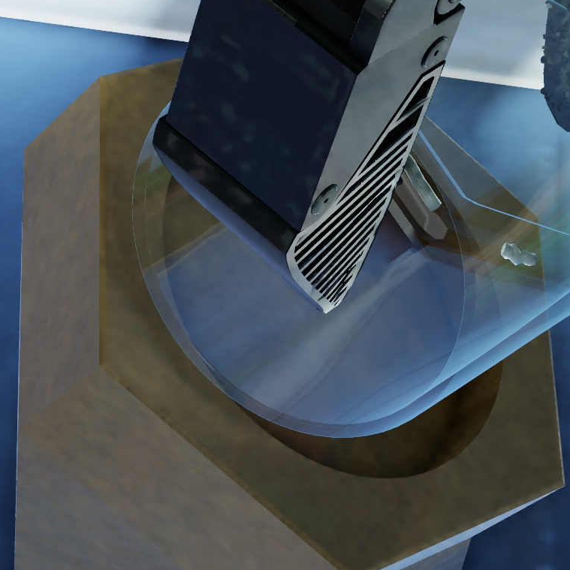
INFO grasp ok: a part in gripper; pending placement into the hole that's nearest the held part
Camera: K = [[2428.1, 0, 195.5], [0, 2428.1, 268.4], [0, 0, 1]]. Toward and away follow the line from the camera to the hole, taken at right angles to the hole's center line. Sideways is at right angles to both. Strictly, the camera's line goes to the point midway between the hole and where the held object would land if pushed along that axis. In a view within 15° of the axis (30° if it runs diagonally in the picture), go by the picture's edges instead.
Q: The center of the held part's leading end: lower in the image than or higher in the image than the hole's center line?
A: Higher

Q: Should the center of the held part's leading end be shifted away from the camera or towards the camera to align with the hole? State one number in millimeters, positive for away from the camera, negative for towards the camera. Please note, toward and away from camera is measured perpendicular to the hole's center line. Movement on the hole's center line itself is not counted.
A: 7.5

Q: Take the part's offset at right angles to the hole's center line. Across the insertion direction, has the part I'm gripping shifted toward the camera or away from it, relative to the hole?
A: It has shifted toward the camera.

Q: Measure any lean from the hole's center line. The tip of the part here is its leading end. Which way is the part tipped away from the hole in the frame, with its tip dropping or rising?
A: rising

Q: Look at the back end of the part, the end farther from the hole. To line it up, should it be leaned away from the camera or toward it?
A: Away
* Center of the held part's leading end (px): (308, 246)
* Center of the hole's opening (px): (339, 284)
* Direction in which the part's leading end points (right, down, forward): [-0.48, 0.34, 0.81]
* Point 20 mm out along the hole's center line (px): (401, 238)
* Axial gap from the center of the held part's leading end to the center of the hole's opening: 7.1 mm
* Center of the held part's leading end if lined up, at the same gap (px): (361, 268)
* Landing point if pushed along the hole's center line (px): (287, 262)
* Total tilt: 6 deg
